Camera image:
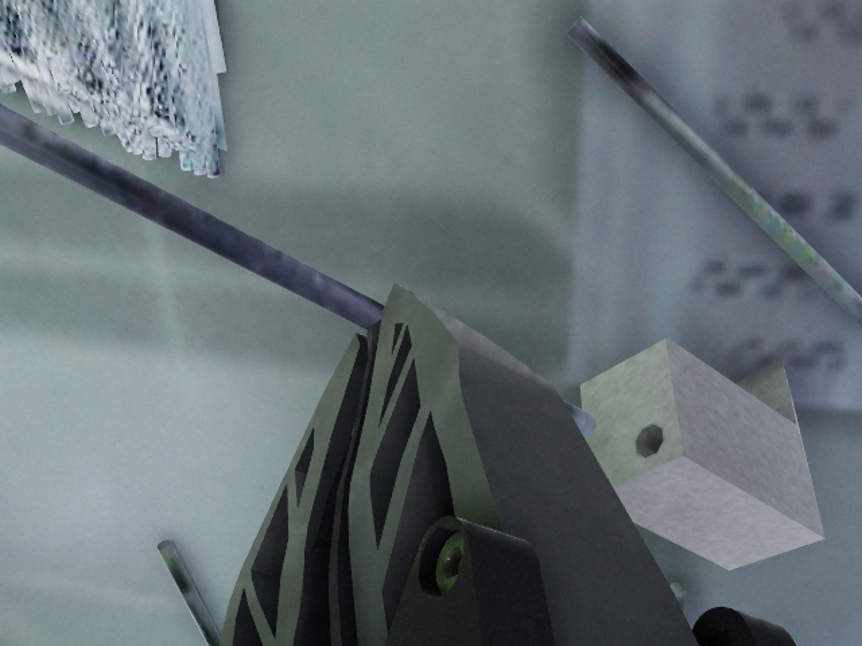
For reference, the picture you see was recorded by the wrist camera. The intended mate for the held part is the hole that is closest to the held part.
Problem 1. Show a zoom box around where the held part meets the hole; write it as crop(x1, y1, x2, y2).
crop(550, 370, 690, 510)
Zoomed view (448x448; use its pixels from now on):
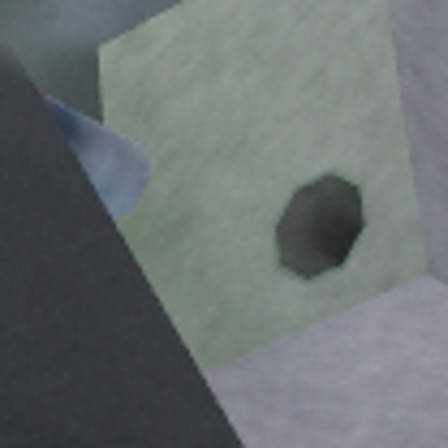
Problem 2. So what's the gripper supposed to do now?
Swing the held part's tail end 3° to the near side, pivoting on its leading end. Move the held part 3.2 mm toward the top of the picture and 1.9 mm to the near side. Then guide it straight in.
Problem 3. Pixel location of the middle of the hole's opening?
(319, 226)
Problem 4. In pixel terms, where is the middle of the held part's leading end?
(119, 180)
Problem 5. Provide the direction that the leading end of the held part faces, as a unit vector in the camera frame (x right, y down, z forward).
[0.80, 0.42, 0.43]
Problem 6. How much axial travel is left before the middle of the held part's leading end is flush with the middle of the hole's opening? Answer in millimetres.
12.5 mm
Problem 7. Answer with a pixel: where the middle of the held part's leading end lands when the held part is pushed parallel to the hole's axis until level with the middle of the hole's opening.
(269, 264)
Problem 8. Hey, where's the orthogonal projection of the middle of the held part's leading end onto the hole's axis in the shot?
(169, 139)
